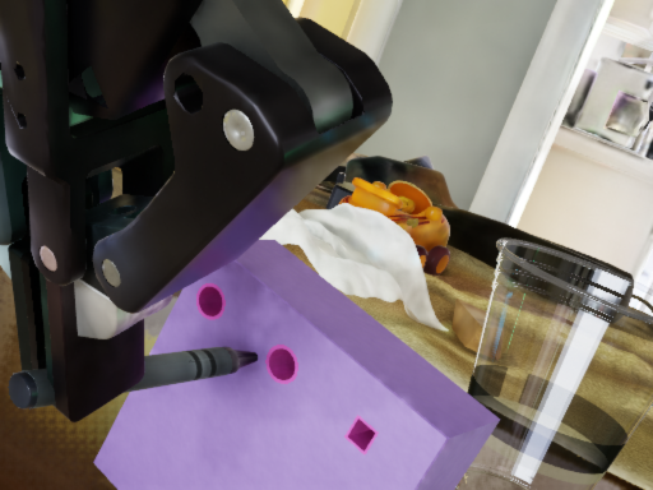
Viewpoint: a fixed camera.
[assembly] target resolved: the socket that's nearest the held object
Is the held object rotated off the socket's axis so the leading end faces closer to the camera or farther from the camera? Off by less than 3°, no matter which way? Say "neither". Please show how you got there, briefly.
If it were straight, the held object would be seen about 37° from end-on
It's seen about 38° from end-on
Its tail end leans 38 - 37 = 1° farther from the camera, so its leading end points closer to the camera
=> neither
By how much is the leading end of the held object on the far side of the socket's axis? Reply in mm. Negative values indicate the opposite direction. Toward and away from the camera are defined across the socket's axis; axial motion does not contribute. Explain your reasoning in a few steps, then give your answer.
Leading end at (255, 356), socket at (281, 364)
Gap along the axis ≈ 0.2 mm
Pushed straight in, it lands at (255, 356)
Its miss has a component of 24.7 px farther from the camera
Scale that way ≈ 2.89 px/mm
Offset = 24.7 / 2.89 = 8.5 mm
=> 8.5
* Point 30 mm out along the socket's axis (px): (213, 375)
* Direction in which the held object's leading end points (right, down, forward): [0.55, 0.00, 0.83]
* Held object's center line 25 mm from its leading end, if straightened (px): (197, 364)
